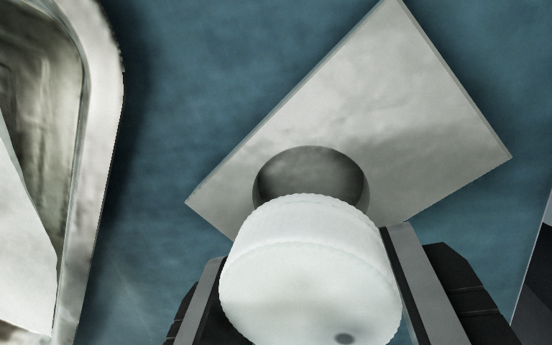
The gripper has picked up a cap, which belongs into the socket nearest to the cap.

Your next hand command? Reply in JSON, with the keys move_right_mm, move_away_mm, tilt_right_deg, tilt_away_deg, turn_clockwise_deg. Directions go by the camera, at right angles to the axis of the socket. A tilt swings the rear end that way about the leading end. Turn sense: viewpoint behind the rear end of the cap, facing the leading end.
{"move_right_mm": 0.4, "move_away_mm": -3.3, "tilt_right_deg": 3, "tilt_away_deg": 1, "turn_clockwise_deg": 0}

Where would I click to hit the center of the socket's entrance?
(309, 200)

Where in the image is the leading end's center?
(308, 254)

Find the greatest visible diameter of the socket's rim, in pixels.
118

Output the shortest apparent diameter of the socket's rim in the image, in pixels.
99

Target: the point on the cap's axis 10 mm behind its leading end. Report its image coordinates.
(306, 284)

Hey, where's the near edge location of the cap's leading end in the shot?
(307, 191)

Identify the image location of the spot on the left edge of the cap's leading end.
(238, 249)

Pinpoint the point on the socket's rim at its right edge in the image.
(369, 200)

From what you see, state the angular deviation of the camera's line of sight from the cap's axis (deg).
44.1

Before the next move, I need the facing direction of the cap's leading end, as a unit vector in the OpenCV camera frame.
[0.16, -0.44, 0.88]

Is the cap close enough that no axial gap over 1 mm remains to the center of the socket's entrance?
no

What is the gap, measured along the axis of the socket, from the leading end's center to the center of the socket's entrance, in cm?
2.33

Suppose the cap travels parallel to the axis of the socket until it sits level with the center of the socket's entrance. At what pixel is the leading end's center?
(308, 207)

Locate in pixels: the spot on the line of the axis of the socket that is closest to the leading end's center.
(309, 245)

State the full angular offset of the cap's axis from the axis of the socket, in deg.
3.0
